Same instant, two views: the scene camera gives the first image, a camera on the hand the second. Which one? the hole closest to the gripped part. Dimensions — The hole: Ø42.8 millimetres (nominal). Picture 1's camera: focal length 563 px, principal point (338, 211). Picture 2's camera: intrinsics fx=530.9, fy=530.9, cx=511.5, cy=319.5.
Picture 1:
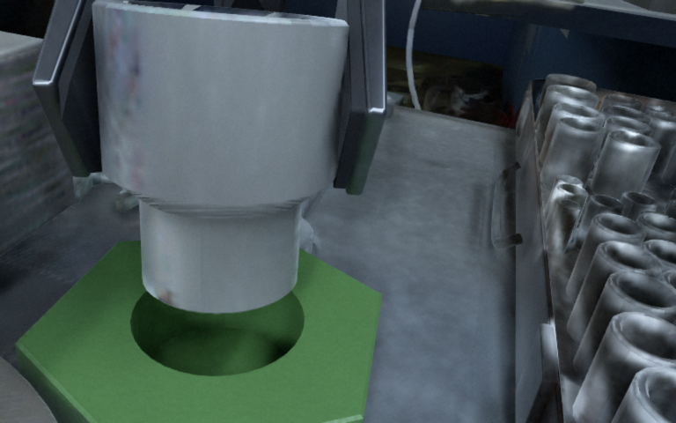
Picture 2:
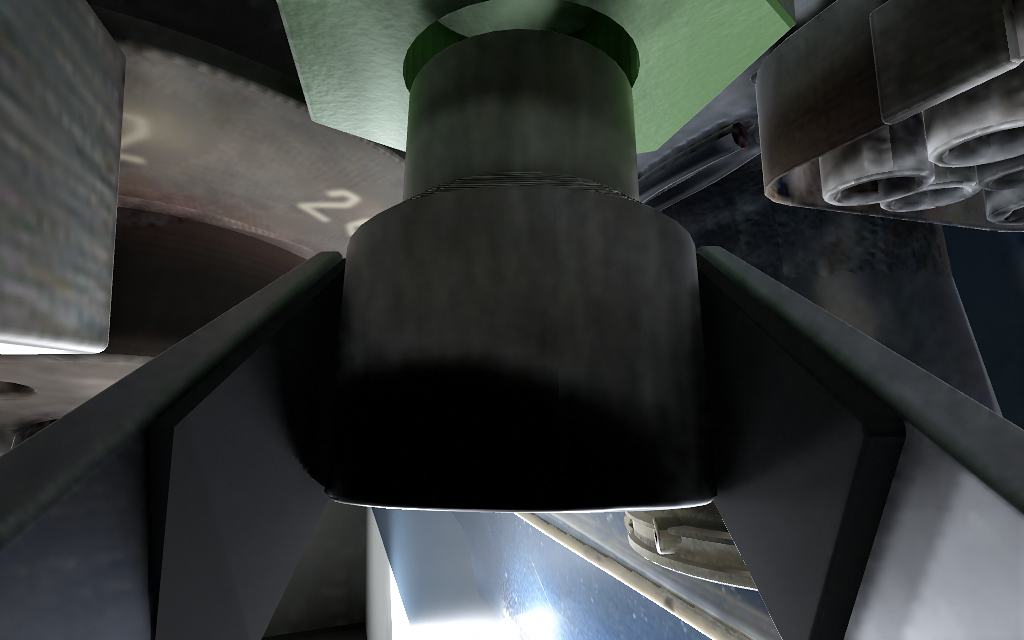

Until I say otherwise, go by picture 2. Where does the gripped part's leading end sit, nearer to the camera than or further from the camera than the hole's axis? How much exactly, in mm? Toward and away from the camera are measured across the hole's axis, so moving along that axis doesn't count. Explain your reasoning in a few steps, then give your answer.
Picture 2: leading end at (520, 111), hole at (520, 81)
Picture 1: leading end at (221, 276), hole at (220, 314)
Let g be the gap along the axis, d the offset away from picture 2's camera, and s the offset to the right in picture 2
s ≈ -0.2 mm
In picture 2 it looks 4.7 mm out along the axis: 0.85 g + 0.52 d = 4.7
In picture 1 it looks 9.4 mm out along the axis: 0.78 g - 0.63 d - 0.04 s = 9.4
Solving: g = 8.3 mm, d = -4.6 mm
Answer: 4.6 mm nearer
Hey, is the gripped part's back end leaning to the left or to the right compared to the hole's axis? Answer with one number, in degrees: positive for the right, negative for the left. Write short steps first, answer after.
Leading end at (520, 111)
50 mm back along its center line: (520, 398)
If it were straight, that would be at (528, 400)
The difference has a component of 7.6 px to the left
At about 6.39 px/mm, that's 7.6 / 6.39 = 1.2 mm
Its back end leans asin(1.2 / 50) = 1° that way, so its leading end points to the right
Answer: -1
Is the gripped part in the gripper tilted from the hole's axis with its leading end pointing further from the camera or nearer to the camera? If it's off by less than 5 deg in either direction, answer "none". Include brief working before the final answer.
If it were straight, the gripped part would be seen about 61° from end-on
It's seen about 53° from end-on
Its back end leans 61 - 53 = 8° nearer to the camera, so its leading end points further from the camera
Answer: Further
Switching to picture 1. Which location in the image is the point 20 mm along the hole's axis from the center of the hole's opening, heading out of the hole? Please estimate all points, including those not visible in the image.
(222, 247)
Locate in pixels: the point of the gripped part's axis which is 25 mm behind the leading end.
(223, 182)
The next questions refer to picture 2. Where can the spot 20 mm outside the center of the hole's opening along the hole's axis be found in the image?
(523, 185)
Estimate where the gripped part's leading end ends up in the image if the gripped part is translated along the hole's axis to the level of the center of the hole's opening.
(519, 66)
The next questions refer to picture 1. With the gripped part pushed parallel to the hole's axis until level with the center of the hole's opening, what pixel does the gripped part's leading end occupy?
(221, 302)
